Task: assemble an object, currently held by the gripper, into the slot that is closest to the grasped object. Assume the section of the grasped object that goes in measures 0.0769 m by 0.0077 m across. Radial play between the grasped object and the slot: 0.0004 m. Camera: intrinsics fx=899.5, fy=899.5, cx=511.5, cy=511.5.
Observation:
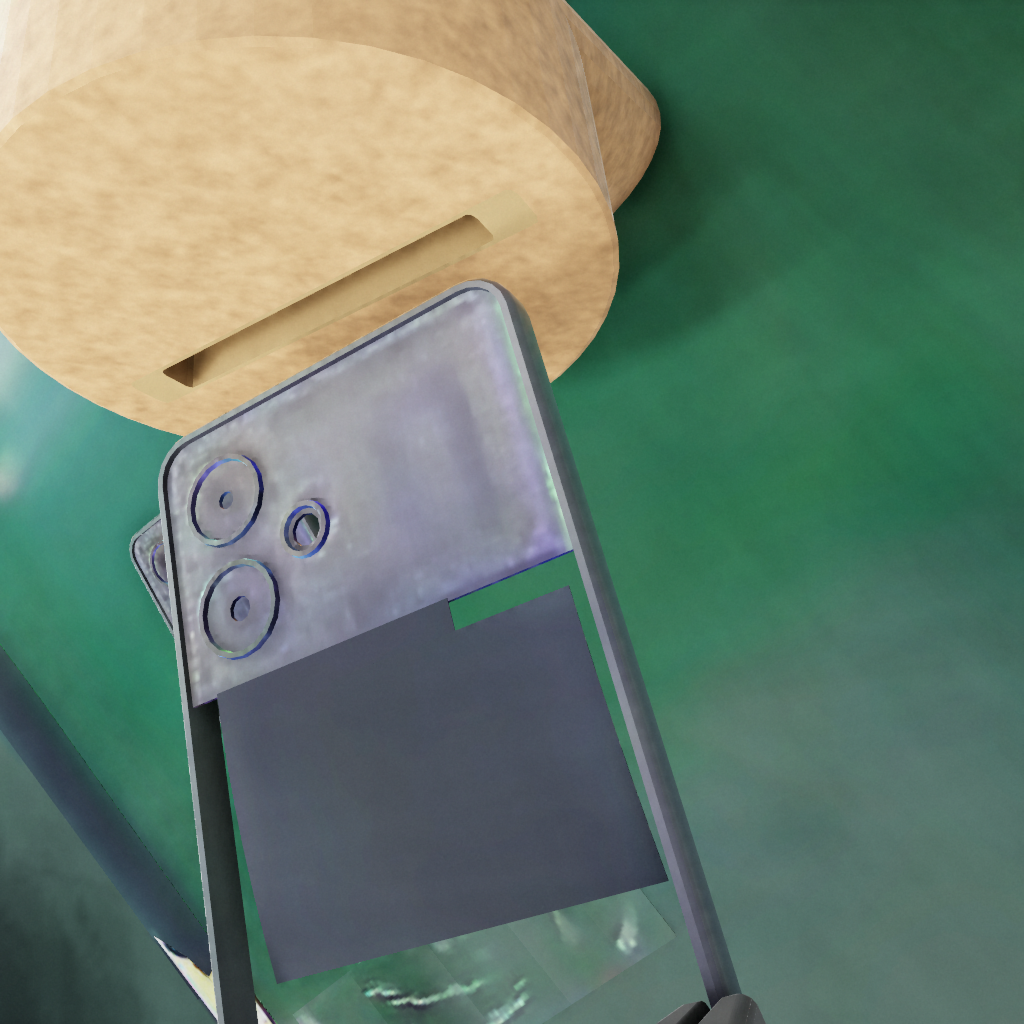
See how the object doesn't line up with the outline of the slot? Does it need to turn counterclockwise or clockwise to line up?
counterclockwise

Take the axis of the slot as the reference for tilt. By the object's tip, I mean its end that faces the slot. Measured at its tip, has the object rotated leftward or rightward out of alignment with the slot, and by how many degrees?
Leftward, 9°

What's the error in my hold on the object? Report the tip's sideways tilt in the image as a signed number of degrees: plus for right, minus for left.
-9°

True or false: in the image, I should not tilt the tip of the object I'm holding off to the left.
True

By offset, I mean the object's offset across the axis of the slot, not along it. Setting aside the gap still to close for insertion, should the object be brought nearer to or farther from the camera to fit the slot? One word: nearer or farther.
farther

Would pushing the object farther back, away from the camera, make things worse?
No

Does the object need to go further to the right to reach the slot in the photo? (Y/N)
N

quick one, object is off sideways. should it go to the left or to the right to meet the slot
to the left

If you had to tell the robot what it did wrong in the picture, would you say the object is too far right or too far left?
I'd say it's too far right.
